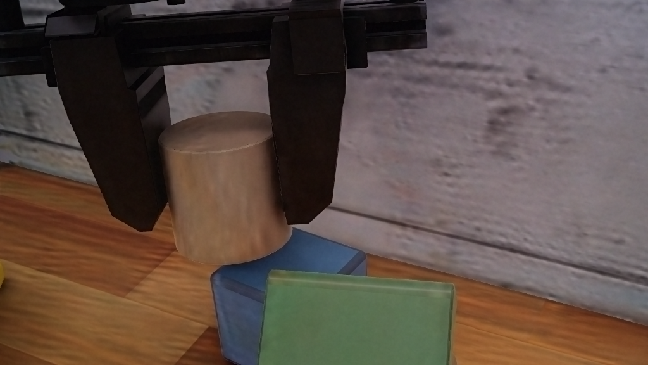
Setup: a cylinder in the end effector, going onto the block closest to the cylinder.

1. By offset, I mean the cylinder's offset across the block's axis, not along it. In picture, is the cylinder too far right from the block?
No

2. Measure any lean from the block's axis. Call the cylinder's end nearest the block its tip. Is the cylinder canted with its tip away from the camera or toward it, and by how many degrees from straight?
Tip toward the camera, 8°

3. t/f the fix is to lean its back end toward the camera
true

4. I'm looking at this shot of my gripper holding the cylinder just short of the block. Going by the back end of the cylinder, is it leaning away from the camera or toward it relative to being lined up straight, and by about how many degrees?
Away from the camera, 8°

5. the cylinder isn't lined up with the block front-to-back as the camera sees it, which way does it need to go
forward, toward the camera

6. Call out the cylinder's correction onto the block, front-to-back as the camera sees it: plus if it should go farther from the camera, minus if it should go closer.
-2.0 mm

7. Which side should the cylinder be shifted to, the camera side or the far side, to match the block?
The camera side, 2.0 mm.
